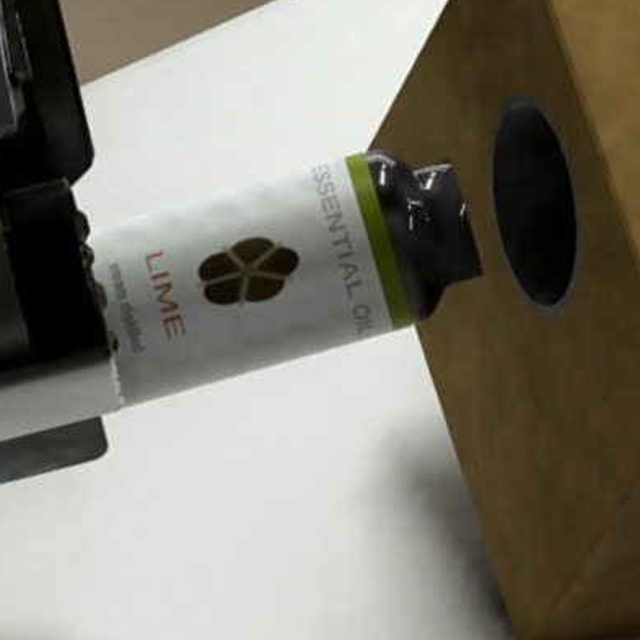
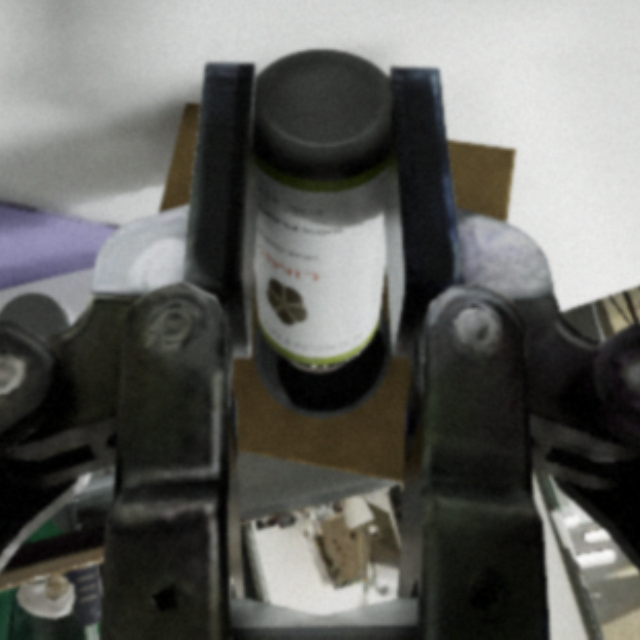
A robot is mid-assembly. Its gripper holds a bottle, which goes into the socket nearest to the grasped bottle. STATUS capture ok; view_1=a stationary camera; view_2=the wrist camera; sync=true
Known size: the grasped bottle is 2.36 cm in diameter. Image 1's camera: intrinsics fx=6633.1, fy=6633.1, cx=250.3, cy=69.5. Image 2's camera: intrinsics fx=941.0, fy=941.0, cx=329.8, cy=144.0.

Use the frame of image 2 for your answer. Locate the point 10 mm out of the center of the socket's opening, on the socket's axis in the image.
[317, 339]
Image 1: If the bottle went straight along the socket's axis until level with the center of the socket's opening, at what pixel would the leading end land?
[532, 207]
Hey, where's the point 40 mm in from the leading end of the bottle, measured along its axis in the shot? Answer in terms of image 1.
[171, 300]
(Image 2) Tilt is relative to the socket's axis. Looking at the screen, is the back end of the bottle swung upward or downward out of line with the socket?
upward
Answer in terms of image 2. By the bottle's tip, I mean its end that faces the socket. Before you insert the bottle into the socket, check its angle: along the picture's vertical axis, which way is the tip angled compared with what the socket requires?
Down
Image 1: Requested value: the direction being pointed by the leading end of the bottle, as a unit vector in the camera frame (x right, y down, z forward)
[0.96, -0.27, 0.00]
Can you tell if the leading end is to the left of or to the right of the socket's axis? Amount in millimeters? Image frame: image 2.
0.0 mm
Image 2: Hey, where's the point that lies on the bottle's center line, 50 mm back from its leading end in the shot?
[321, 183]
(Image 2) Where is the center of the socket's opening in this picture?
[322, 346]
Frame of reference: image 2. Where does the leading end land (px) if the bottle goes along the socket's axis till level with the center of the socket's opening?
[322, 343]
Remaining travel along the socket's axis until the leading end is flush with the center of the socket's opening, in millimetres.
9.5 mm
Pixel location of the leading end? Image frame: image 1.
[466, 216]
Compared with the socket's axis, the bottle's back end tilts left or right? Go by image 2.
right
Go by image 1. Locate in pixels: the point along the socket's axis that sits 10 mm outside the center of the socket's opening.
[464, 214]
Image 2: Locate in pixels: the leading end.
[318, 336]
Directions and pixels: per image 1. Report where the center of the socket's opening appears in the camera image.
[534, 204]
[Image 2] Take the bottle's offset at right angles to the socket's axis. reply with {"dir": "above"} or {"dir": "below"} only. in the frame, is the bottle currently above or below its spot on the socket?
{"dir": "above"}
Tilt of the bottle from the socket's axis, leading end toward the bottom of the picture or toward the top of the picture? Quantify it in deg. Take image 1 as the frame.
up, 8°
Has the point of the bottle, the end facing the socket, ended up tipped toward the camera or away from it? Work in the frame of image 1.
Toward the camera
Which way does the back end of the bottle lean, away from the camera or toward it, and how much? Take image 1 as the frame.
Away from the camera, 21 degrees.
